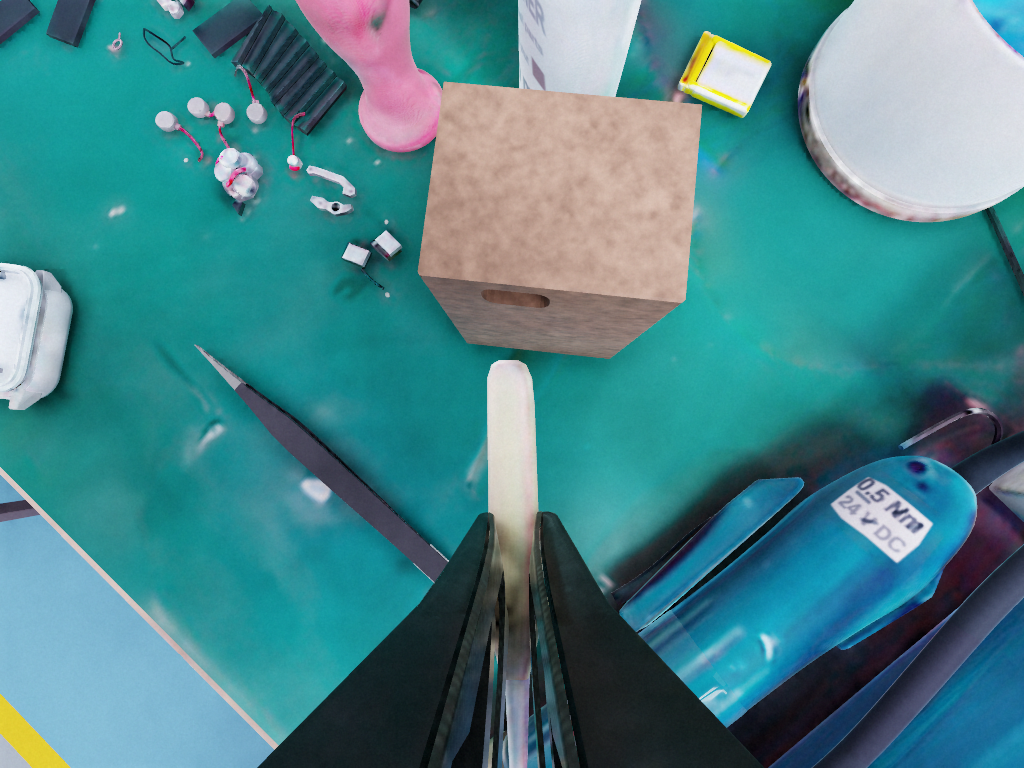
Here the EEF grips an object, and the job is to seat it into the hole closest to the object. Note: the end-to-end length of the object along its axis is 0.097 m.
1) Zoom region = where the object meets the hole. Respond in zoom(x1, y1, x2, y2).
zoom(370, 220, 670, 520)
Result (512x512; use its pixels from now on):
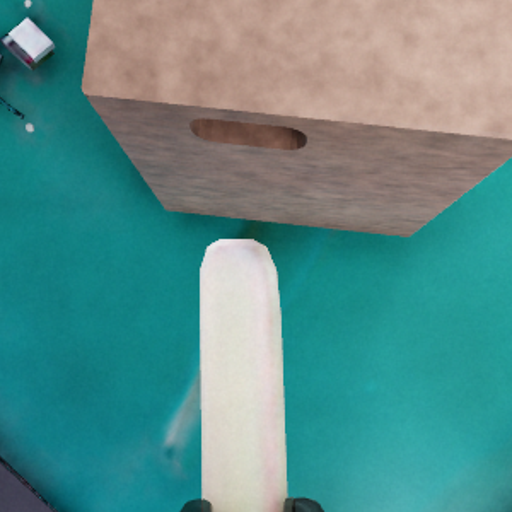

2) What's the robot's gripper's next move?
Tilt the object's tail end 8 degrees left, pivoting on its leading end. Then push it straight in.

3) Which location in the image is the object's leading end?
(236, 239)

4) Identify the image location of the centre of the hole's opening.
(248, 135)

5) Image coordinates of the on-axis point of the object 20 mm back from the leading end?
(239, 395)

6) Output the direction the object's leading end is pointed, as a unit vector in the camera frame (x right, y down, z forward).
[-0.02, -1.00, 0.07]

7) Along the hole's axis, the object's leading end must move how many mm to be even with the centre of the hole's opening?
13.7 mm

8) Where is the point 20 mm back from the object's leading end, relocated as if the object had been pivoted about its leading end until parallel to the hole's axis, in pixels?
(218, 395)

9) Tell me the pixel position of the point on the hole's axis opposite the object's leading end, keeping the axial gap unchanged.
(236, 239)

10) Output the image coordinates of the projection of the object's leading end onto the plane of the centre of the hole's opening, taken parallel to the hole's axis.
(249, 136)
